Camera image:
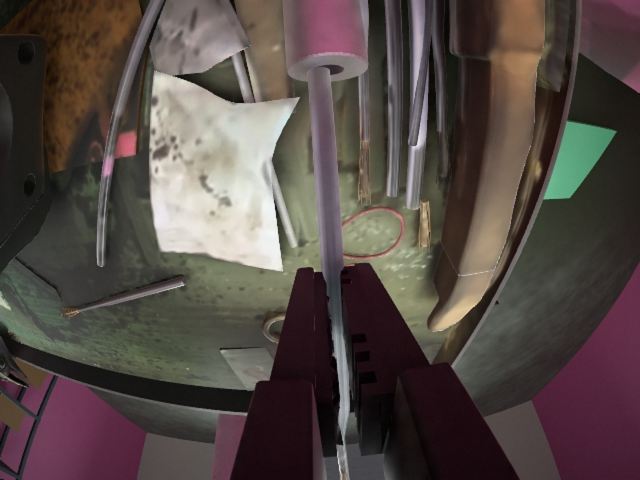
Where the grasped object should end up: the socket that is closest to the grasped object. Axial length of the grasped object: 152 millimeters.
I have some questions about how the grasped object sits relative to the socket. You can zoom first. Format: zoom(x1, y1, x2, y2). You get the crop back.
zoom(230, 10, 390, 170)
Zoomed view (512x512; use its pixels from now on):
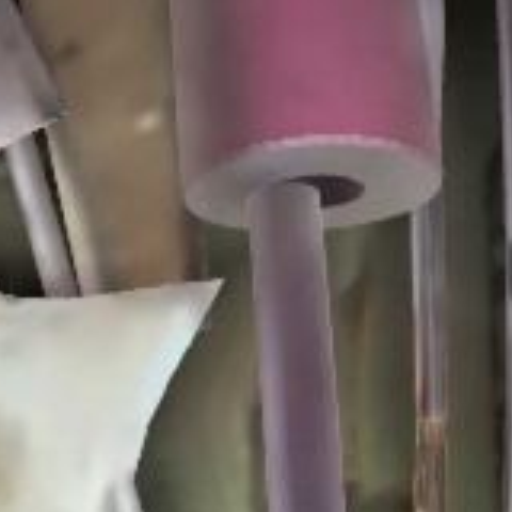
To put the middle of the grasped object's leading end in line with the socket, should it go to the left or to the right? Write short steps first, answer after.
Leading end at (283, 195), socket at (313, 192)
Gap along the axis ≈ 0.8 mm
Pushed straight in, it lands at (282, 184)
Its miss has a component of 30.1 px to the left
Scale that way ≈ 14.72 px/mm
Offset = 30.1 / 14.72 = 2.0 mm
Final answer: right
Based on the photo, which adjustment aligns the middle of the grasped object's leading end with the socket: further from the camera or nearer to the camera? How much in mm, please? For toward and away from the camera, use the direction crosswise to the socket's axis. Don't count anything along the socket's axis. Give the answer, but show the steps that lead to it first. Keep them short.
Leading end at (283, 195), socket at (313, 192)
Gap along the axis ≈ 0.8 mm
Pushed straight in, it lands at (282, 184)
Its miss has a component of 10.4 px nearer to the camera
Scale that way ≈ 4.86 px/mm
Offset = 10.4 / 4.86 = 2.1 mm
Final answer: further, 2.1 mm
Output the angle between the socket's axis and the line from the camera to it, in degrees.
70 deg
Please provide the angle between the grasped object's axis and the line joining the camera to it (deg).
69 deg
